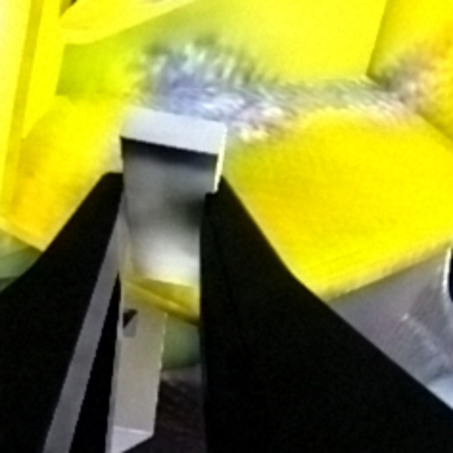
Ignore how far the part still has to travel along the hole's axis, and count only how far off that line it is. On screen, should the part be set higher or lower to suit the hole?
lower

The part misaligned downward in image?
No

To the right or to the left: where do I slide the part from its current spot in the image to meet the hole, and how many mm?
To the left, 6.9 mm

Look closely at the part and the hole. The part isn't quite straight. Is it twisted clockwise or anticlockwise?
clockwise

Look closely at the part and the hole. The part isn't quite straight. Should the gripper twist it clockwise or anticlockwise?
anticlockwise

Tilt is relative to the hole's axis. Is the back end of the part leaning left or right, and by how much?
Left, 15°

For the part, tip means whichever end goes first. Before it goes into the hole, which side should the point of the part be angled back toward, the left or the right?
It should be angled back toward the left.

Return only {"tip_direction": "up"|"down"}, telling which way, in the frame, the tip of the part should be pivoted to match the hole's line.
{"tip_direction": "down"}

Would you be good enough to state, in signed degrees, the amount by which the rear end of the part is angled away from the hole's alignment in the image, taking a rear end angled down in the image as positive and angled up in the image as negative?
+3°

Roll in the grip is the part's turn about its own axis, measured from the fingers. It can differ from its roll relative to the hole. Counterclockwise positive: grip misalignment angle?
-10°

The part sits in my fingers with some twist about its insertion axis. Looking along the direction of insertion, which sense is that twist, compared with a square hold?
Clockwise

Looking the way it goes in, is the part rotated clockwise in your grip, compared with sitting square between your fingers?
Yes
